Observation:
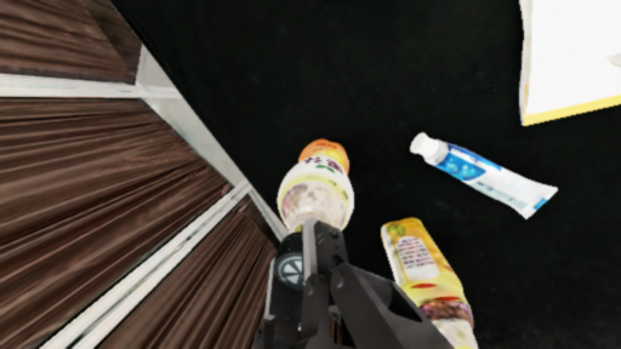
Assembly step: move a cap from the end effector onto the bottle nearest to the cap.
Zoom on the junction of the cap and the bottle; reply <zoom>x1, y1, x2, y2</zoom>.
<zoom>260, 180, 390, 310</zoom>
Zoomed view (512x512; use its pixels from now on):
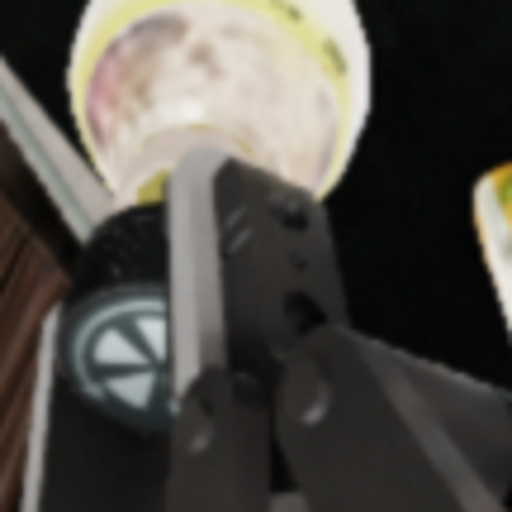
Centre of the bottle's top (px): [187, 227]
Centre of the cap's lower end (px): [178, 280]
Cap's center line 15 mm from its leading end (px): [161, 360]
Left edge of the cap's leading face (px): [80, 257]
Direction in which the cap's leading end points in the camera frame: [0.14, -0.45, 0.88]
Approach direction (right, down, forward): [0.12, -0.31, 0.94]
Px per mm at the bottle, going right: 6.0
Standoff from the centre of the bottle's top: 11 mm
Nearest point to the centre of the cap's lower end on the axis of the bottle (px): [178, 267]
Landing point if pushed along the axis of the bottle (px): [187, 240]
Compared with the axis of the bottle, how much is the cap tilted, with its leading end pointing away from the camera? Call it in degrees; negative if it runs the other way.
-9
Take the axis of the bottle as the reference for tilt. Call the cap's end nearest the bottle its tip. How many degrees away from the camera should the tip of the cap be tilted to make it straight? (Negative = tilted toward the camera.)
9°
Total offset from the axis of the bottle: 2 mm
